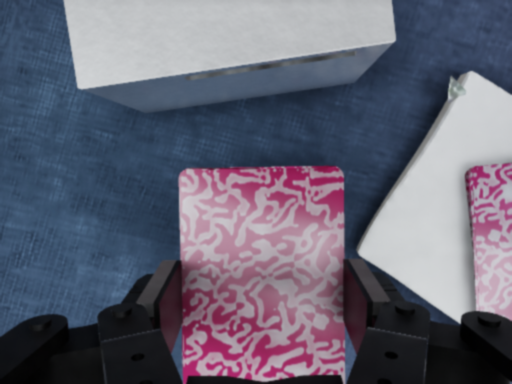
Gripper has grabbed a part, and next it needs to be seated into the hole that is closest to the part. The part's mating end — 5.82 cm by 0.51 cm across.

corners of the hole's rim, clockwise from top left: [183, 76], [358, 50], [354, 55], [187, 80]
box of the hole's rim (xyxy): [183, 50, 358, 80]
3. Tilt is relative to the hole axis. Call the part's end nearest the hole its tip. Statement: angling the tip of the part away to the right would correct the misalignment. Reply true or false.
false
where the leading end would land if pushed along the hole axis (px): [248, 68]
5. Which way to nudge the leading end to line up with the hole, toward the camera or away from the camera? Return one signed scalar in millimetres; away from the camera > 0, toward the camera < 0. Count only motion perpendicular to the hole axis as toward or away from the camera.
+0.7
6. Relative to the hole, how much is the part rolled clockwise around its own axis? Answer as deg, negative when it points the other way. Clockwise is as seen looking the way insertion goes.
+3
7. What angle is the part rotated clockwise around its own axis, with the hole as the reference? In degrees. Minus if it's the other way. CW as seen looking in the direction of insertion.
+3
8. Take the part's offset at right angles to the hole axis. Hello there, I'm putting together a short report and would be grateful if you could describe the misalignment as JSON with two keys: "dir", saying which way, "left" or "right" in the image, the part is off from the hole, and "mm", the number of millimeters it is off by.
{"dir": "left", "mm": 7.7}
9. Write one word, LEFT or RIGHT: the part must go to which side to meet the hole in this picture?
RIGHT
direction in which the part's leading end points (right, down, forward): [-0.01, -1.00, -0.06]
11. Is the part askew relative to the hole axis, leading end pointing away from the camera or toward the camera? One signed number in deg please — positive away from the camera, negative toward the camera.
+1
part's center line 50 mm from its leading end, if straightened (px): [280, 304]
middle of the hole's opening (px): [270, 66]
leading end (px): [261, 166]
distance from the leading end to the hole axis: 7.7 mm
